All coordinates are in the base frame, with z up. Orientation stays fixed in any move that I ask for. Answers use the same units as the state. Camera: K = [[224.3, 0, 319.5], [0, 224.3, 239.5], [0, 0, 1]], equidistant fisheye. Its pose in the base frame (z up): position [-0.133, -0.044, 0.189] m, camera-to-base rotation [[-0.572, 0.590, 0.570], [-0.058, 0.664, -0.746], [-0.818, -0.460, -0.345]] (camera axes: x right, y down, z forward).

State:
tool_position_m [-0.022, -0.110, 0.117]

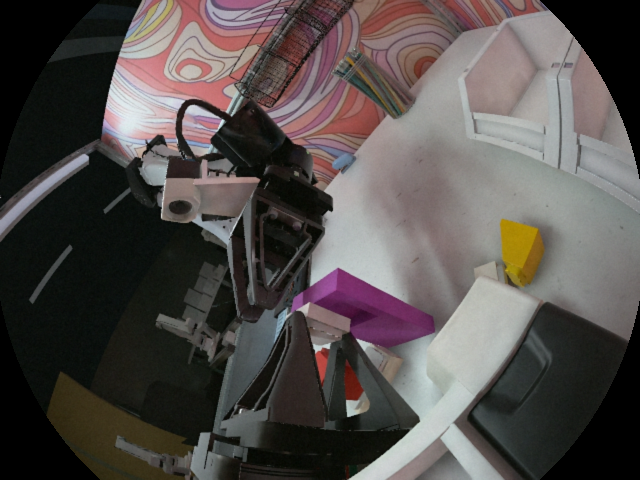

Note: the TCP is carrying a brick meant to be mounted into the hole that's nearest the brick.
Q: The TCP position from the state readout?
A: [-0.022, -0.110, 0.117]
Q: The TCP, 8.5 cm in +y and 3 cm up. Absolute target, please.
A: [-0.022, -0.025, 0.147]
